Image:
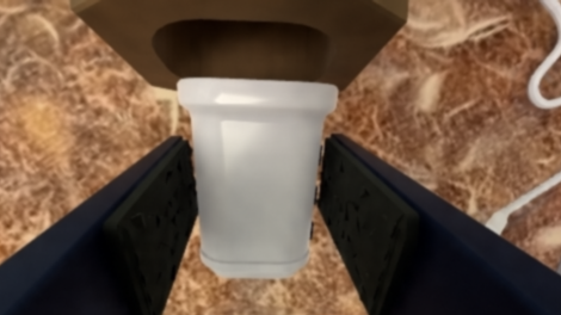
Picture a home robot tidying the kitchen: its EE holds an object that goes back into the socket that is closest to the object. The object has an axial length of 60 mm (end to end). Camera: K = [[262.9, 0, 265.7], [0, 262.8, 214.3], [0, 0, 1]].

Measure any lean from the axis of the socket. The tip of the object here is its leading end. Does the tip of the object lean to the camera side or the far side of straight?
It leans to the camera side, by 16°.

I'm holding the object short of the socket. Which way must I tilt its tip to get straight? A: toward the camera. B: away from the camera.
B

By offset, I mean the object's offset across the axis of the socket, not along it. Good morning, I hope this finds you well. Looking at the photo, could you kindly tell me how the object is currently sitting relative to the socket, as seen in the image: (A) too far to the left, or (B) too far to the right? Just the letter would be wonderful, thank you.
B

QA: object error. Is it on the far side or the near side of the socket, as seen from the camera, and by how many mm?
Far side, 1.6 mm

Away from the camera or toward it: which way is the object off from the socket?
away
